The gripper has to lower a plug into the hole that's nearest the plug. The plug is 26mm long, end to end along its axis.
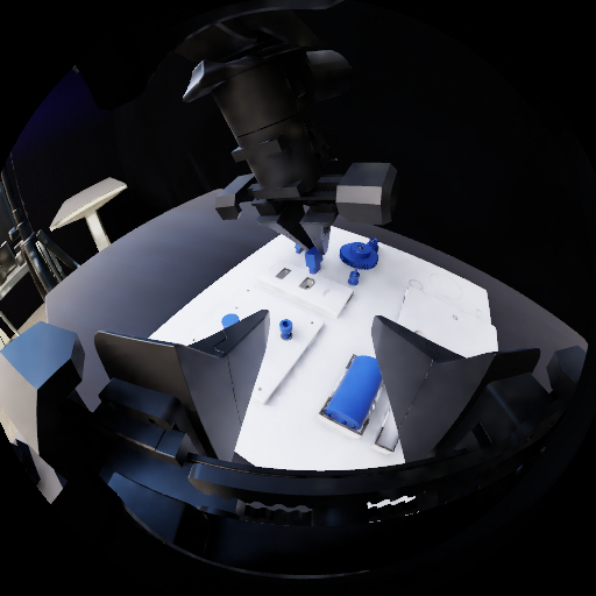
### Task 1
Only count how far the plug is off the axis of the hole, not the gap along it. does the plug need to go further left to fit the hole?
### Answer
yes

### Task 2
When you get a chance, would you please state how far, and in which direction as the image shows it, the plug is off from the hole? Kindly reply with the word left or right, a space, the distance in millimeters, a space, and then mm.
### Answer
right 8 mm

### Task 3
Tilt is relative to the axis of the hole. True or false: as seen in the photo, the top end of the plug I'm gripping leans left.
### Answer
True

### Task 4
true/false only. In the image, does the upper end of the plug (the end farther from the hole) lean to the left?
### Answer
true

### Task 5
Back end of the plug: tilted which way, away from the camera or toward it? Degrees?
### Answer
Away from the camera, 8°

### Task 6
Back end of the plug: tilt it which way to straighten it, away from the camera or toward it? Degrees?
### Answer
Toward the camera, 8°
